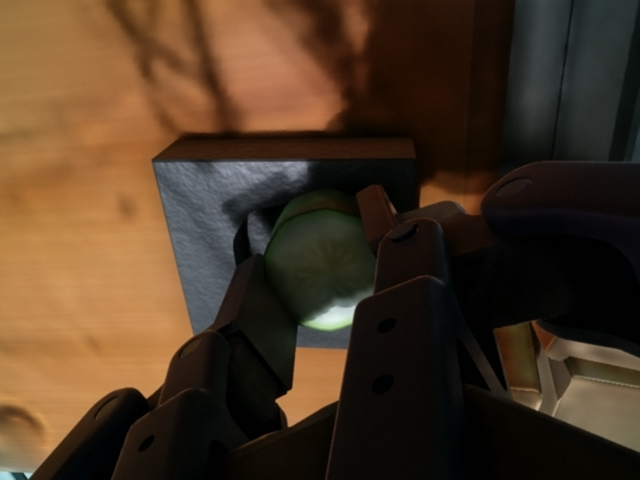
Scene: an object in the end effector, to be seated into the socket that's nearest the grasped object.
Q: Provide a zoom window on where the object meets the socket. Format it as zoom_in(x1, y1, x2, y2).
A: zoom_in(120, 40, 500, 420)
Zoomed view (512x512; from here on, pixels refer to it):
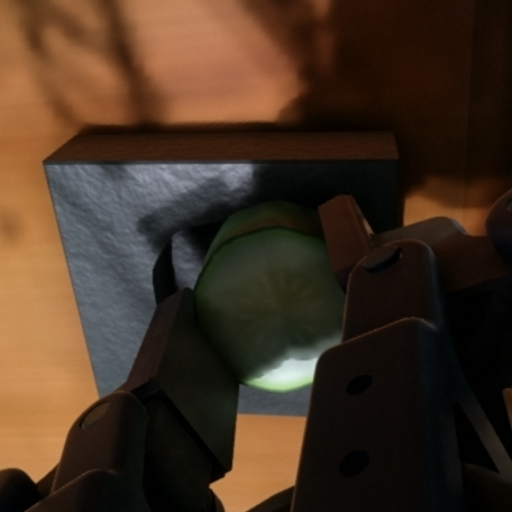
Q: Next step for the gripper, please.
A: Swing the object's tail end 2° to the left and 10° further from the camera, pivoting on its leading end. Move the object 10.9 mm to the left and 12.7 mm further from the camera. Then slide it straight in.
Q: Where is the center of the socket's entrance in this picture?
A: (230, 294)
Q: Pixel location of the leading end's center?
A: (281, 277)
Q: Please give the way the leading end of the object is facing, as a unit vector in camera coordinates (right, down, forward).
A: [0.03, -0.35, 0.94]
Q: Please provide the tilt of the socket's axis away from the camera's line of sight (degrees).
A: 34°
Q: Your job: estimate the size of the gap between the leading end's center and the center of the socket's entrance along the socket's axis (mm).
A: 6.7 mm
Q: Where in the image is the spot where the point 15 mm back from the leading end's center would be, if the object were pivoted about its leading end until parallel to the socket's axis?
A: (274, 313)
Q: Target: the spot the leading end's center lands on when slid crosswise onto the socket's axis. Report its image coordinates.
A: (225, 309)
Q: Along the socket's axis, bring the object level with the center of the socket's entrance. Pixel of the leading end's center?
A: (284, 262)
